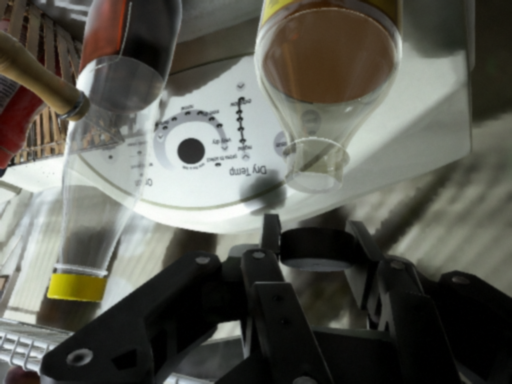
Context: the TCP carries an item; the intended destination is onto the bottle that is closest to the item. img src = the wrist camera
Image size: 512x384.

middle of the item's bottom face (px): (316, 237)
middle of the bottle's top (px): (312, 184)
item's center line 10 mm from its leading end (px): (316, 261)
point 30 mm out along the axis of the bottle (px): (305, 253)
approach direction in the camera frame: [0.15, -0.92, 0.36]
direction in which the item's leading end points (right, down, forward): [0.08, -0.93, 0.36]
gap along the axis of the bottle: 21.6 mm
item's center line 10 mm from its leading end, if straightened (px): (314, 260)
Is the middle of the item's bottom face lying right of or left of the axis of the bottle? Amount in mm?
right, 3.8 mm
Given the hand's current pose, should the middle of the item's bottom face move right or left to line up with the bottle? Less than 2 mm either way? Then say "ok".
left
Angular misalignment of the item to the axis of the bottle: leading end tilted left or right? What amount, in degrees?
left, 4°
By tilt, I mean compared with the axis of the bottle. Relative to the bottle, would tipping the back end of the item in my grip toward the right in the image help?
No
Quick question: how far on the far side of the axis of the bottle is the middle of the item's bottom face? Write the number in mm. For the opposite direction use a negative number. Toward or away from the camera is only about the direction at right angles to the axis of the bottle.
4.6
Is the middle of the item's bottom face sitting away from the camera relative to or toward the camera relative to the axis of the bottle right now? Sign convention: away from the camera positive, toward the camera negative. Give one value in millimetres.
4.6
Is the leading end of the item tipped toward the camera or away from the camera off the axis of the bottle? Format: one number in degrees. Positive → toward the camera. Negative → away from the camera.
1
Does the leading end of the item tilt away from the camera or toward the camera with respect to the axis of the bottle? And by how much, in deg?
toward, 1°
